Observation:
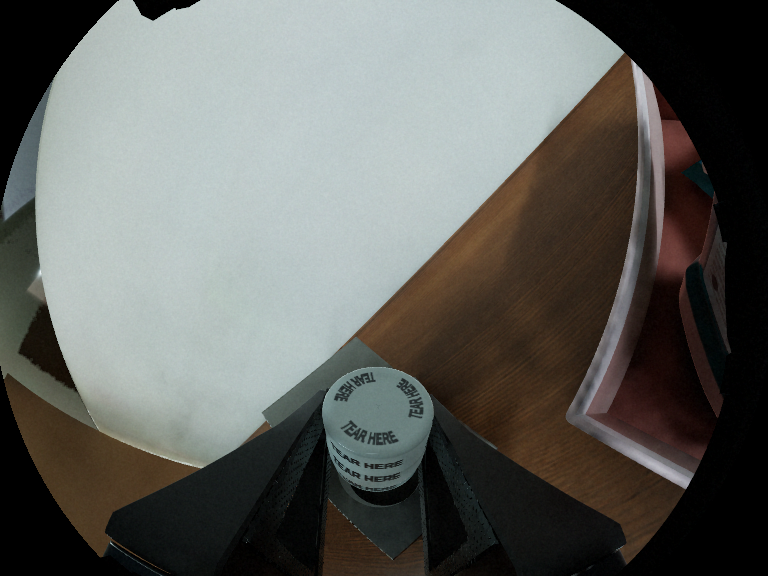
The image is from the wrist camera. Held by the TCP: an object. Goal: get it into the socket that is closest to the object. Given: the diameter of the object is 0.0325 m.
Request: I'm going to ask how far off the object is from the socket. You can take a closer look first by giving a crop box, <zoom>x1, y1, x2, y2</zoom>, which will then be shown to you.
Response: <zoom>310, 360, 500, 550</zoom>
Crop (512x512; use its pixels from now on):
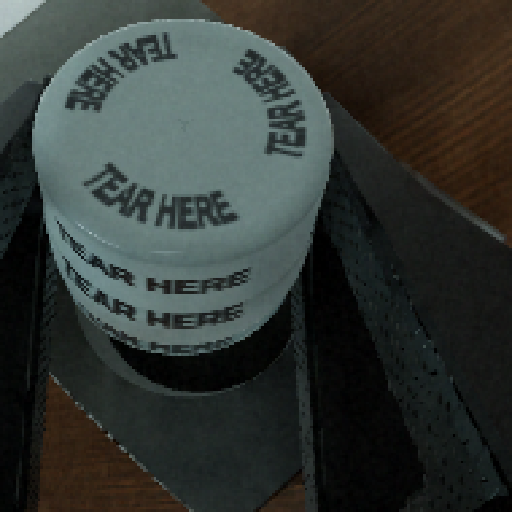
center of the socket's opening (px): (188, 288)
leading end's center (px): (178, 250)
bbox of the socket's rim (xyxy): [74, 183, 305, 397]
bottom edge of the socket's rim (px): (187, 397)
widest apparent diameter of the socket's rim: 231 px
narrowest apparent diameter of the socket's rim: 212 px
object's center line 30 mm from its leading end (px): (183, 135)
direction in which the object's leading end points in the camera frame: [-0.04, 0.86, 0.51]
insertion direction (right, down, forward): [0.08, 0.69, 0.72]
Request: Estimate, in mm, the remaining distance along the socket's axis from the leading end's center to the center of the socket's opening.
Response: Can't tell exactly when looking along the axis: probably 6 to 18 mm. A side view would help.
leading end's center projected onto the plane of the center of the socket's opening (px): (186, 260)
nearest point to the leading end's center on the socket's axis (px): (180, 280)
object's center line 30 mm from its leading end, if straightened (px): (145, 203)
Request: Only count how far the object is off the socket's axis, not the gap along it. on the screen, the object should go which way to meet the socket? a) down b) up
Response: a
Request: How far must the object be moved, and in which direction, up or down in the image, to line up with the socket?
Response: 4 mm down
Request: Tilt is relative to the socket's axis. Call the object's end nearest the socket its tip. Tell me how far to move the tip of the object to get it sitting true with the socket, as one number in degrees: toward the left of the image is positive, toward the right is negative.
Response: -7°
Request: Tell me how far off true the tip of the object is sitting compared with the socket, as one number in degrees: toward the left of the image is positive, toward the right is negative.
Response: 7°
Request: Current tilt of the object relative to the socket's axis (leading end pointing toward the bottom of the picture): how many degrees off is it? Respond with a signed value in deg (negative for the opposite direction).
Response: 15
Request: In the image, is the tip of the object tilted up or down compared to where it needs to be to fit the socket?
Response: down
